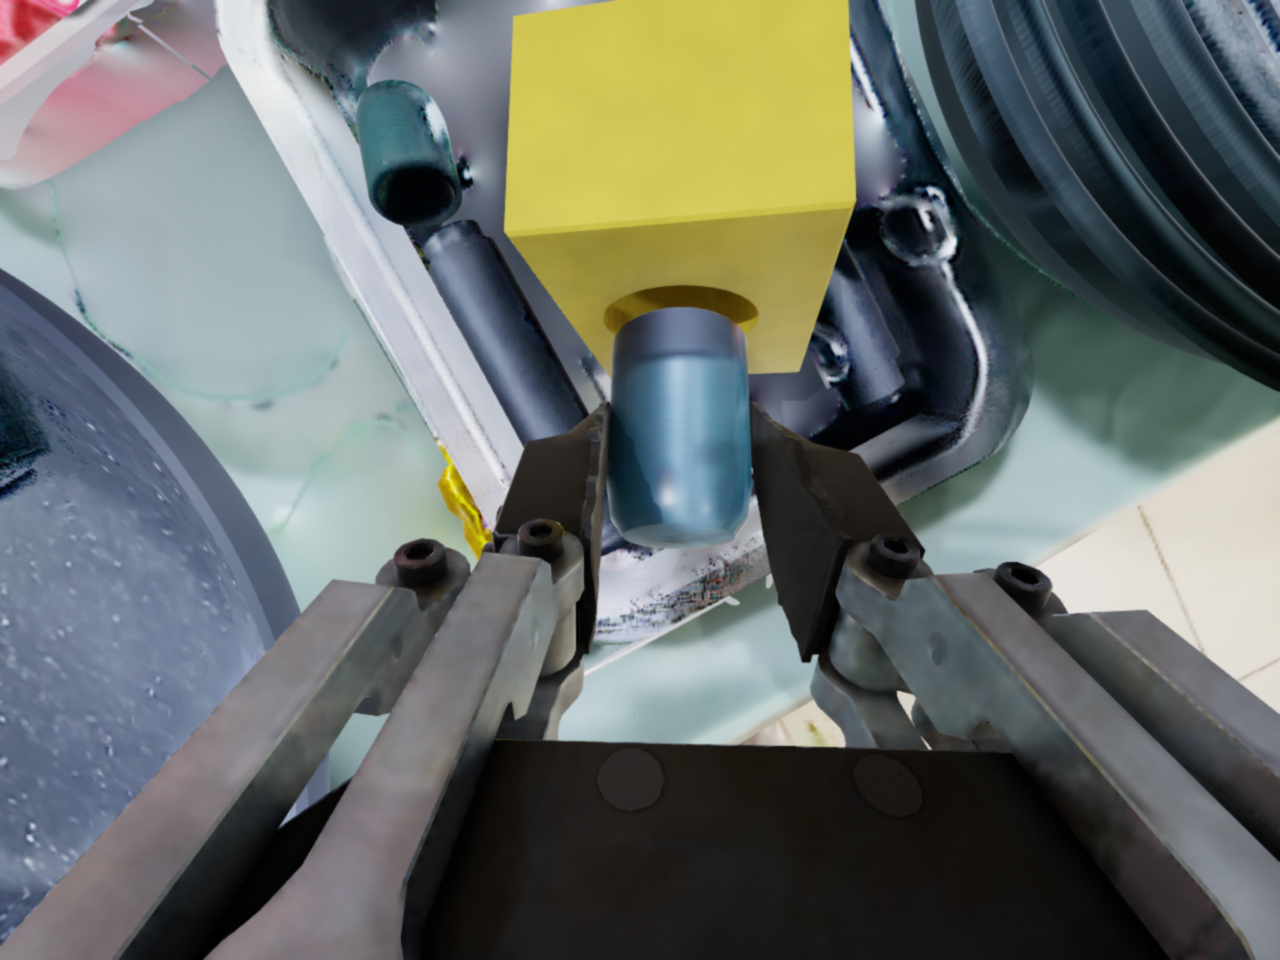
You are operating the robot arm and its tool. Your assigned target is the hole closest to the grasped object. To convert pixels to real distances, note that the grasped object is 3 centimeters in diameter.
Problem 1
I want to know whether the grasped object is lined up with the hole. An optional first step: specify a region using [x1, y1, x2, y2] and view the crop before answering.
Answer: [430, 100, 860, 530]
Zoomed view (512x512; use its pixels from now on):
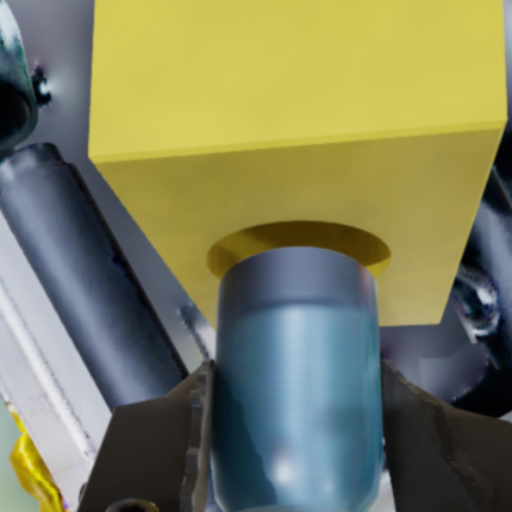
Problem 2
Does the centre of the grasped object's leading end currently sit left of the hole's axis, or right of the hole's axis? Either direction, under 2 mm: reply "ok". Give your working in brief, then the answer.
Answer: Leading end at (296, 292), hole at (297, 263)
Gap along the axis ≈ 5.8 mm
Pushed straight in, it lands at (297, 262)
Its miss has a component of 0.8 px left
Scale that way ≈ 5.24 px/mm
Offset = 0.8 / 5.24 = 0.2 mm
Answer: ok
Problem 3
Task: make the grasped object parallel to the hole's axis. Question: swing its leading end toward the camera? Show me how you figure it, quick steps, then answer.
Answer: If it were straight, the grasped object would be seen about 69° from end-on
It's seen about 58° from end-on
Its tail end leans 69 - 58 = 11° toward the camera, so its leading end points away from the camera
Answer: Yes
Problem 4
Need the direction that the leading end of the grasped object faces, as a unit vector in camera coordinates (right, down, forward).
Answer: [0.03, -0.95, 0.32]
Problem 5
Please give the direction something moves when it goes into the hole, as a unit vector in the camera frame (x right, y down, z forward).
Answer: [0.01, -0.99, 0.13]
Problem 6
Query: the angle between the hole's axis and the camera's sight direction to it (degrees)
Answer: 67
